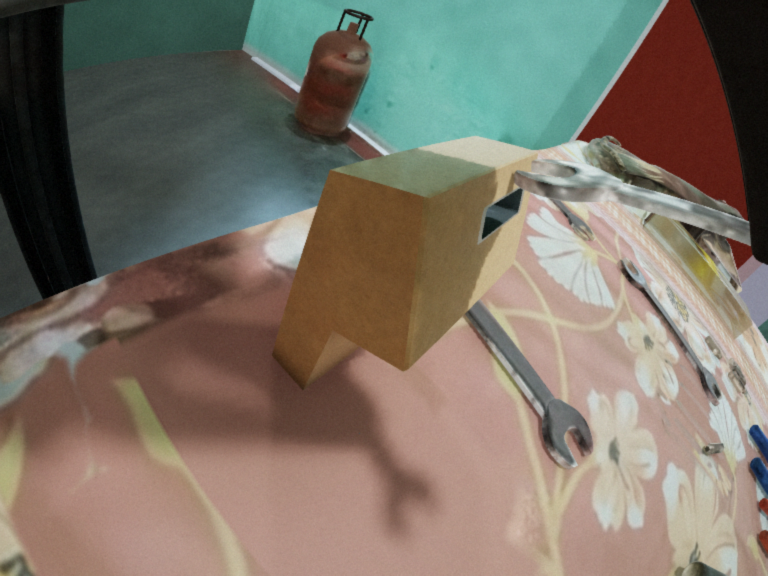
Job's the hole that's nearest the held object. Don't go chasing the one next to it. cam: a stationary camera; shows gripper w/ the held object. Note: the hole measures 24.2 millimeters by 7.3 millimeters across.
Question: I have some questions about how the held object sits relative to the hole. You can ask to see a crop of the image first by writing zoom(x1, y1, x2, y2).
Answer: zoom(388, 0, 768, 380)
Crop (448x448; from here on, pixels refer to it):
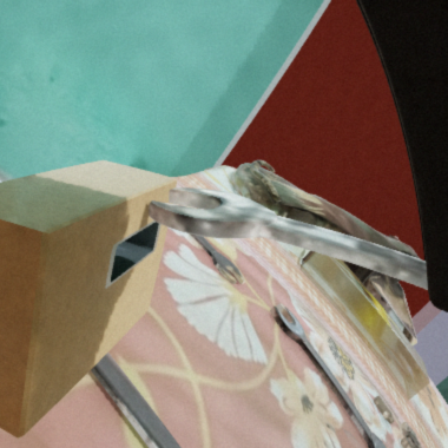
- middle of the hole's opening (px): (137, 248)
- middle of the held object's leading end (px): (160, 200)
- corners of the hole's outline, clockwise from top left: (116, 245), (159, 219), (153, 250), (109, 283)
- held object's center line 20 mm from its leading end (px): (267, 224)
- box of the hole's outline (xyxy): [109, 219, 159, 283]
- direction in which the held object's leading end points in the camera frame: [-0.71, -0.32, 0.63]
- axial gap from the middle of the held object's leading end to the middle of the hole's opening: 4 mm
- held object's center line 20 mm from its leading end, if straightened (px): (266, 236)
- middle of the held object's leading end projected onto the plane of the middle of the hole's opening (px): (142, 195)
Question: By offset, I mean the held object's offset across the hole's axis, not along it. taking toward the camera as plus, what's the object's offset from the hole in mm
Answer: +6 mm
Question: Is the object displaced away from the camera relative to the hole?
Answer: No
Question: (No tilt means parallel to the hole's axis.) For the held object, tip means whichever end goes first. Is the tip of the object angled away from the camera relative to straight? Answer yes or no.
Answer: yes
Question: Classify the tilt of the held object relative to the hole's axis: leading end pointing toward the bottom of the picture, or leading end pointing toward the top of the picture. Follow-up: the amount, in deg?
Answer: down, 5°
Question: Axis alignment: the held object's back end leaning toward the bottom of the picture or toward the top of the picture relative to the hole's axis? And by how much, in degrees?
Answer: up, 5°
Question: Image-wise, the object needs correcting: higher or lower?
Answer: Lower
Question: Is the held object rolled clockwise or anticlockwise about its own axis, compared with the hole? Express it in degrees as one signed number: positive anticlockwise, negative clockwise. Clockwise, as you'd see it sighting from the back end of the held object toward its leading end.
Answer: 7
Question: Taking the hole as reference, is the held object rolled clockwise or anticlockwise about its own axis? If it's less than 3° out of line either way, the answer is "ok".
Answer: anticlockwise
